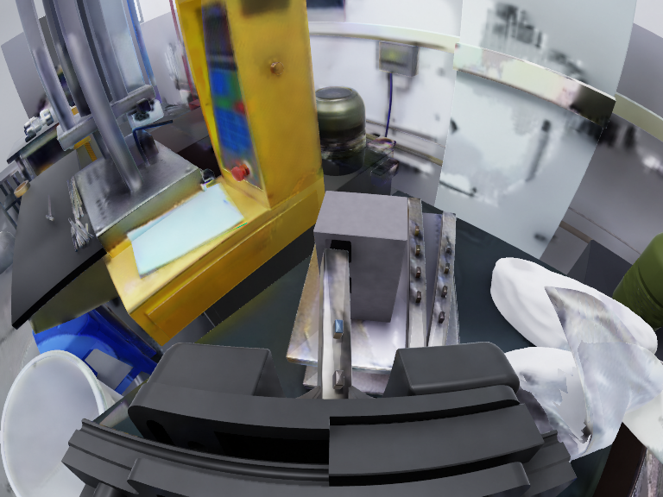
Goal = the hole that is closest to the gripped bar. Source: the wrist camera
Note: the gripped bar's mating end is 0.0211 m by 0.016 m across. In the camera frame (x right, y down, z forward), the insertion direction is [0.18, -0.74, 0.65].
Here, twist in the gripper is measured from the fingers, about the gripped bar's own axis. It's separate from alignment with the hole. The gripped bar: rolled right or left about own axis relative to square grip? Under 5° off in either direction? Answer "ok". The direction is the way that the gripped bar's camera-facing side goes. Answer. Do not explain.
Right
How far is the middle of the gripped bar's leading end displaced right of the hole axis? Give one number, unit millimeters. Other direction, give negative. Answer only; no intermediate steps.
-2.0
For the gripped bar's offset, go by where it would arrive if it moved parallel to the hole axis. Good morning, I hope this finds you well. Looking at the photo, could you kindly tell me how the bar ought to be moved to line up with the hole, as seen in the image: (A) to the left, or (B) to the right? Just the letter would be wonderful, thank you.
B
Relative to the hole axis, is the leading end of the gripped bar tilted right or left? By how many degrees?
10.1° left
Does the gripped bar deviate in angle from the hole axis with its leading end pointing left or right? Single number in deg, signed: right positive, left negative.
-10.1
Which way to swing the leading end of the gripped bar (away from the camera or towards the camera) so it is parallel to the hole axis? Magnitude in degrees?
0.2° away
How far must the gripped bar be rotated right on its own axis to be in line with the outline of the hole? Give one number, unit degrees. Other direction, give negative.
-11.4
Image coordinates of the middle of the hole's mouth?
(338, 251)
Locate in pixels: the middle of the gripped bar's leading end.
(333, 258)
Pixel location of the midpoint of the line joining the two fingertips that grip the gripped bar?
(334, 392)
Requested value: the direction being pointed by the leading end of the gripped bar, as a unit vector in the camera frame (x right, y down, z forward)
[0.00, -0.76, 0.64]
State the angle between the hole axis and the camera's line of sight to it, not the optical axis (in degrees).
49.4
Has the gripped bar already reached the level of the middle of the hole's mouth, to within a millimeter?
No
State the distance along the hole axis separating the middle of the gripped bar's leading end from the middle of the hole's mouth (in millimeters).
6.4
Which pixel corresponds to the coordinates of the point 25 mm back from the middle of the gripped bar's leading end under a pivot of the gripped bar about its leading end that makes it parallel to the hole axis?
(327, 288)
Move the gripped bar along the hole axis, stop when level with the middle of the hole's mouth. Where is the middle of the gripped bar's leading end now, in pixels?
(335, 251)
